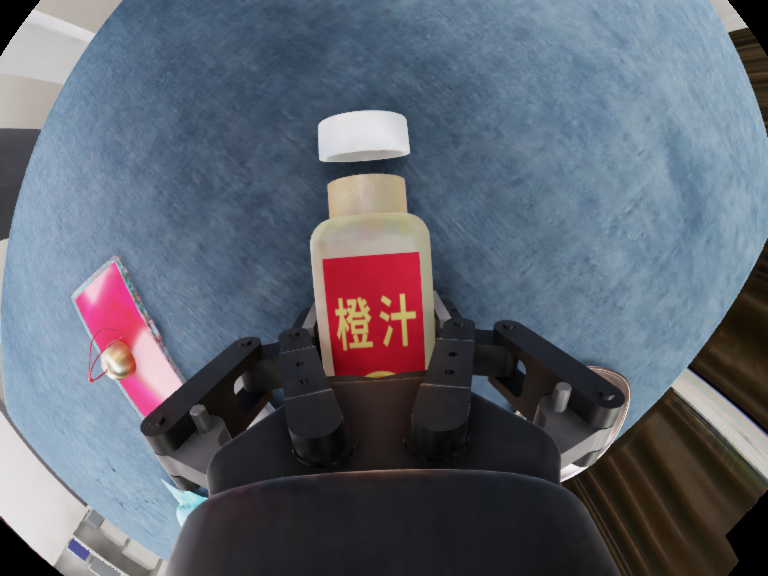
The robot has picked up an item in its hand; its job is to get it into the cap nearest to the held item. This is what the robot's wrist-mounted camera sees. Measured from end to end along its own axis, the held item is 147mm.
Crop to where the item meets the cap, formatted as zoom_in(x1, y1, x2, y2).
zoom_in(180, 90, 520, 430)
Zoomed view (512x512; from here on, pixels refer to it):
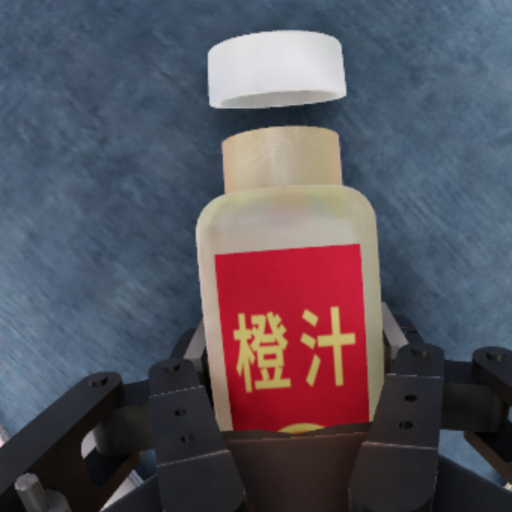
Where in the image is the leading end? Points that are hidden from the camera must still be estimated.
(280, 140)
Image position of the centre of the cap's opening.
(278, 99)
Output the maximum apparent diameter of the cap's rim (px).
123
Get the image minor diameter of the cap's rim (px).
14
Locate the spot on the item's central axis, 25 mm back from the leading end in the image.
(286, 222)
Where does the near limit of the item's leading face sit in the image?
(279, 126)
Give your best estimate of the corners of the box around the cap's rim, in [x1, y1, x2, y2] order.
[217, 90, 339, 107]
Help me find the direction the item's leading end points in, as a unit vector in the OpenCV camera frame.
[-0.07, -0.99, -0.12]
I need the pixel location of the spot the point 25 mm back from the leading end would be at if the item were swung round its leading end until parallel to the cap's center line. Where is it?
(286, 221)
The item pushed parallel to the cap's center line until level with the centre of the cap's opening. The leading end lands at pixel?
(277, 101)
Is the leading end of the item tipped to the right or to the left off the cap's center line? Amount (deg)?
0°
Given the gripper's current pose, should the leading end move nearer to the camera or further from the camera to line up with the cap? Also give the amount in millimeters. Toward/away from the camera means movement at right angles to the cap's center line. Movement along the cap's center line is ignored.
Hard to tell from this view: probably between 10 mm nearer and 6 mm further. A closer look or another angle would help.
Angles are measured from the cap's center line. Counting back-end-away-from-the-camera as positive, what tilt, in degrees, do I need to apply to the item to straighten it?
11 degrees
